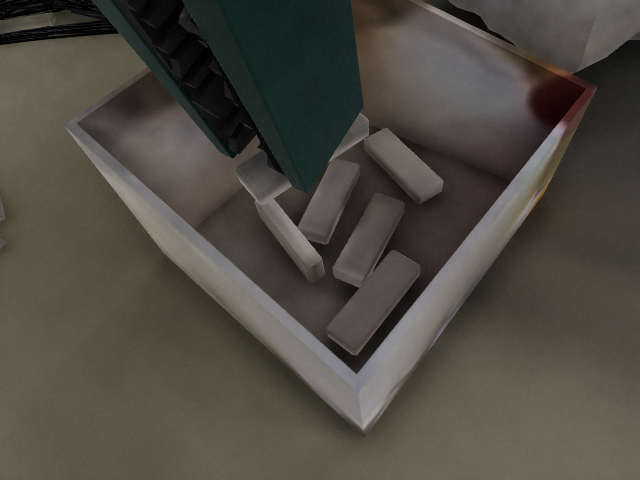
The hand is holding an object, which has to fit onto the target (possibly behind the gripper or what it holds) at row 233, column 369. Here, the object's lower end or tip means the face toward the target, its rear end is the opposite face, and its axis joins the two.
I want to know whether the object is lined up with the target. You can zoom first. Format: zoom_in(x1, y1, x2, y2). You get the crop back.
zoom_in(170, 80, 470, 380)
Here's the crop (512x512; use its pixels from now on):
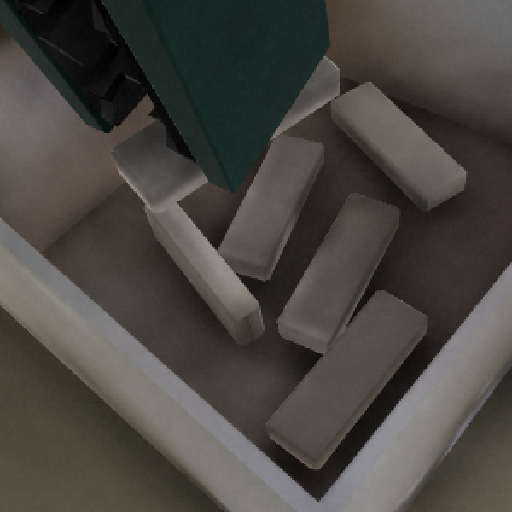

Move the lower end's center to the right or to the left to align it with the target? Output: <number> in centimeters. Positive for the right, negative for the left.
1.51

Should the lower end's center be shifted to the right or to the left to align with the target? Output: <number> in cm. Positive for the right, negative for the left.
1.51

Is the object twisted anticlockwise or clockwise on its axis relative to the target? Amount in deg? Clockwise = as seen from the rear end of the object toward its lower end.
Clockwise, 25°

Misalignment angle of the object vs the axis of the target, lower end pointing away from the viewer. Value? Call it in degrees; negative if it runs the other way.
2

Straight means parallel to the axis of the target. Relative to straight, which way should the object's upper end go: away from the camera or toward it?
Its upper end should go away from the camera.

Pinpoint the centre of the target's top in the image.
[340, 262]

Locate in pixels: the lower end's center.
[231, 134]

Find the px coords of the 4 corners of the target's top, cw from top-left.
[350, 188], [402, 206], [329, 345], [274, 322]

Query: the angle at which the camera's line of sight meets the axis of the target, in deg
33°

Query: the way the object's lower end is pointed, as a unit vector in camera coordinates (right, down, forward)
[0.13, 0.51, 0.85]

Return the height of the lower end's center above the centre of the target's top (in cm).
3.67 cm

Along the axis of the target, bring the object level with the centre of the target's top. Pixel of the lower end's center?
[258, 273]

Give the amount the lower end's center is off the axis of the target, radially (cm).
1.51 cm
